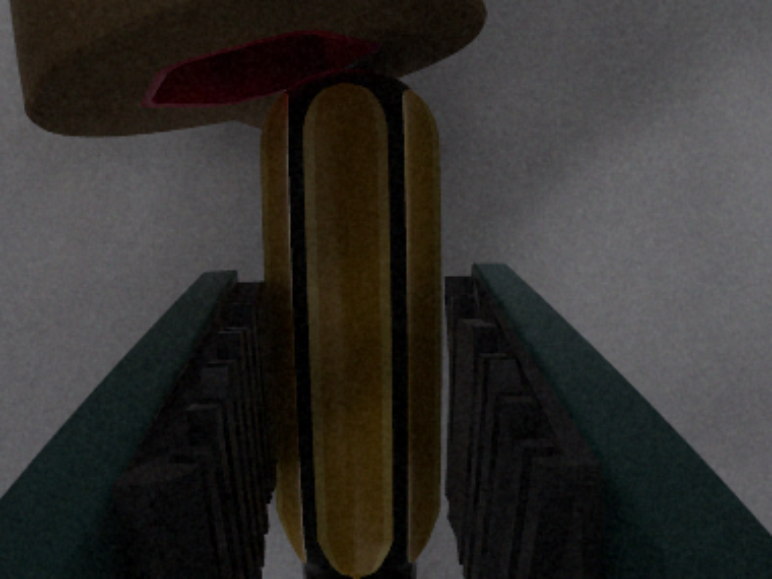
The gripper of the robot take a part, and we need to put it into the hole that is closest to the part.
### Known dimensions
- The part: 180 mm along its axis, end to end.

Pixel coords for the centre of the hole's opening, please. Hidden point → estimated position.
(258, 73)
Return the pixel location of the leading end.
(347, 73)
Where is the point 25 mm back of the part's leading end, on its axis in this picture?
(353, 283)
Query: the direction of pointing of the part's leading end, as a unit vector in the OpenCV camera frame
[-0.02, -0.97, -0.22]
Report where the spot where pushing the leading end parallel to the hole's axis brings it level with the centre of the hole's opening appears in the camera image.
(346, 68)
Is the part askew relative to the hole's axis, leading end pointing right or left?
right
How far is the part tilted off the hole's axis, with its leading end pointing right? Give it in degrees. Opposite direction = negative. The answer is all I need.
10
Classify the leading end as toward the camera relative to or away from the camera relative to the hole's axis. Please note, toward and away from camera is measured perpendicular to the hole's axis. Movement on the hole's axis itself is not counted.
away
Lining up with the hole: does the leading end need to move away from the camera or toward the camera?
toward
